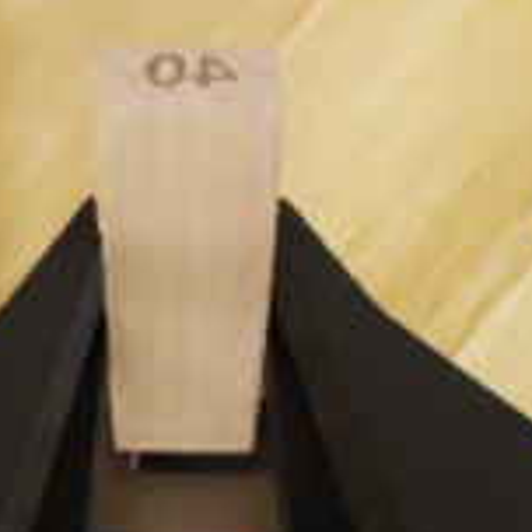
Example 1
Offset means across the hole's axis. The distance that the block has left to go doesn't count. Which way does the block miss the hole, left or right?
left

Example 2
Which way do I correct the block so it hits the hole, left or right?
right

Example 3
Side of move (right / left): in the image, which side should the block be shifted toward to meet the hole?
Right

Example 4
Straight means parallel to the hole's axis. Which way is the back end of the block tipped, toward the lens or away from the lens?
Toward the lens

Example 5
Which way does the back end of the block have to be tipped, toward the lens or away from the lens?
Away from the lens
